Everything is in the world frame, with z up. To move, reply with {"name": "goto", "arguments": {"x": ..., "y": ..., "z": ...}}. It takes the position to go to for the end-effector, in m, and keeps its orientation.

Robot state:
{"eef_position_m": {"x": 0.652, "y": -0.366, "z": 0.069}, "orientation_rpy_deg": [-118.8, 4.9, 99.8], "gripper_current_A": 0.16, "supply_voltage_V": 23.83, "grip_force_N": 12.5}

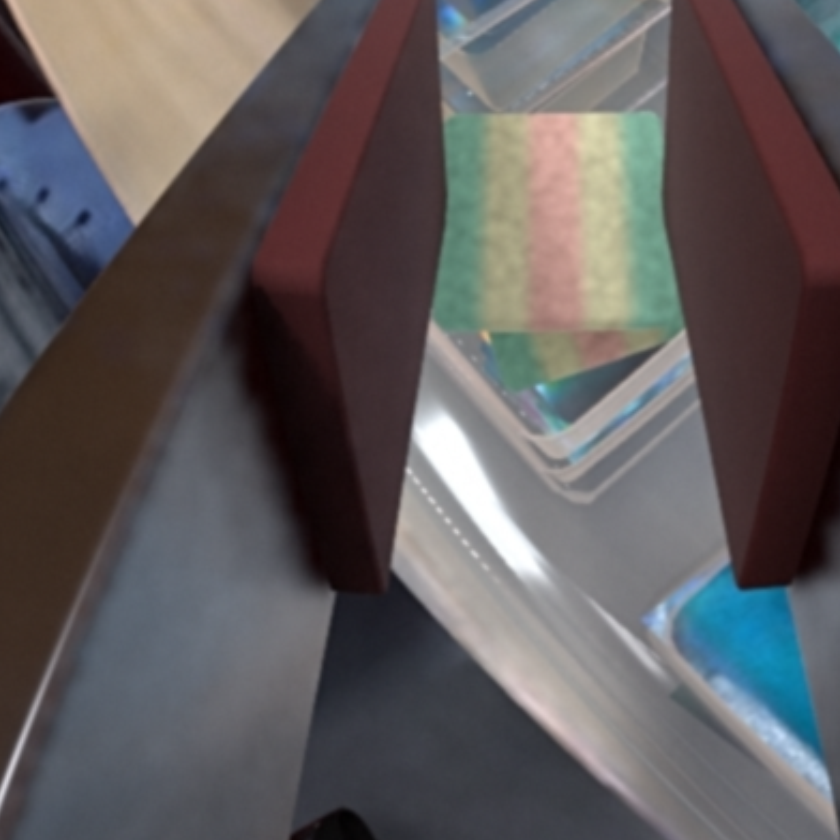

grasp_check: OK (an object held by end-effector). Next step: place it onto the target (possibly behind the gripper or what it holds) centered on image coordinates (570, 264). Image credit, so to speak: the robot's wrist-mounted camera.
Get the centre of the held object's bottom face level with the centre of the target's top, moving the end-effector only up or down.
{"name": "goto", "arguments": {"x": 0.652, "y": -0.366, "z": 0.056}}

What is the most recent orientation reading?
[-118.8, 4.9, 99.8]

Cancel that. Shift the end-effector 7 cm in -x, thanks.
{"name": "goto", "arguments": {"x": 0.582, "y": -0.366, "z": 0.069}}
